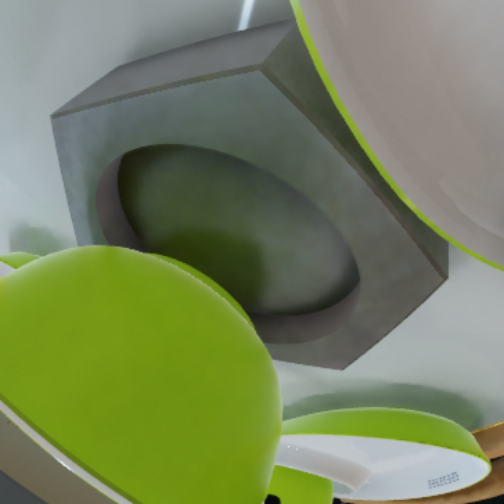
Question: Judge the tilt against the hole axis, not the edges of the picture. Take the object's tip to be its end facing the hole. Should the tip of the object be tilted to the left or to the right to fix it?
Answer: The tip should be tilted to the left.

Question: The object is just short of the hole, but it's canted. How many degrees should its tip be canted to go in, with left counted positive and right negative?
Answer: +6°

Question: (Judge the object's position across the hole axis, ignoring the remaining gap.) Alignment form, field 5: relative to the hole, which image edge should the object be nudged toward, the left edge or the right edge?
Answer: Right edge

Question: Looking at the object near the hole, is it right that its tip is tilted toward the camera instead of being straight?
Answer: No

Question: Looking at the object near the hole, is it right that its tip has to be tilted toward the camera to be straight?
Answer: Yes

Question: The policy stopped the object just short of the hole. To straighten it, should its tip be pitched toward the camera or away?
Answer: Its tip should be pitched toward the camera.

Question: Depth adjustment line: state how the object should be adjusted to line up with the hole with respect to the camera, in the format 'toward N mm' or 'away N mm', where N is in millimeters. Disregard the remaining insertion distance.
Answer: toward 30.9 mm
